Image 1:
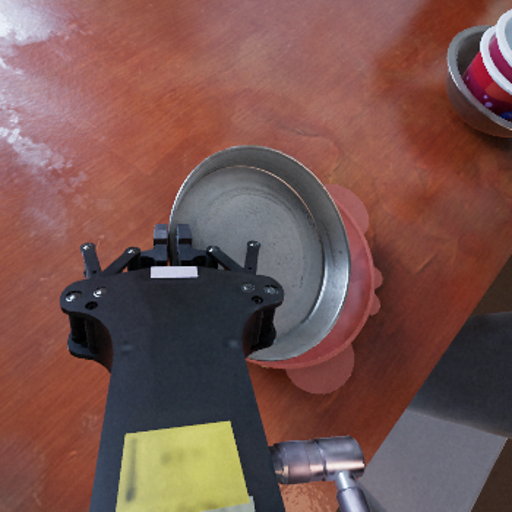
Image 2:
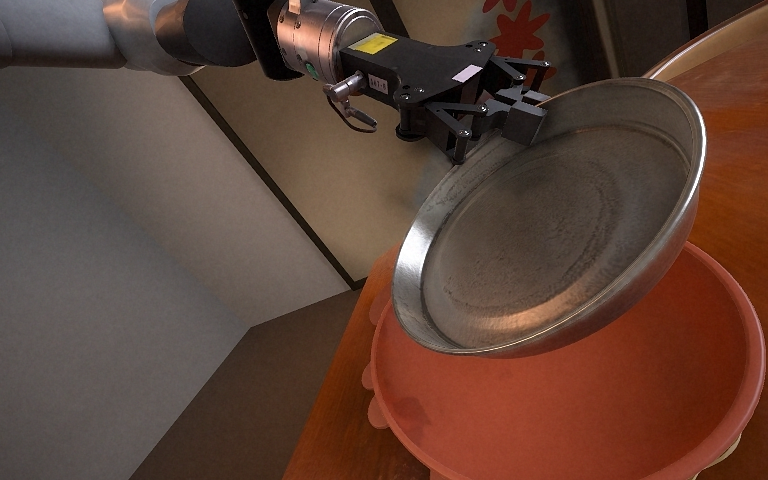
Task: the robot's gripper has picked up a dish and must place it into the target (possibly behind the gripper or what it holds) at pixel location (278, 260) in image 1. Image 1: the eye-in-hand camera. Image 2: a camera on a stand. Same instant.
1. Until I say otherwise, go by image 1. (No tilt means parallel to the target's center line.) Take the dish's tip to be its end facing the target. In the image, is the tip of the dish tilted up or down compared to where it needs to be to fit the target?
up
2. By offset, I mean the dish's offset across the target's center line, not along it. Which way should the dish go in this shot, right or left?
It should go right.
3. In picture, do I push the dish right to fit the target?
Yes
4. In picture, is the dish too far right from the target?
No
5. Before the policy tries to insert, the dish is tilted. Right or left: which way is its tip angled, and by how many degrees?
Left, 18 degrees
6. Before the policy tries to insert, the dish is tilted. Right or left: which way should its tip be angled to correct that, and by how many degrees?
Right, 18 degrees
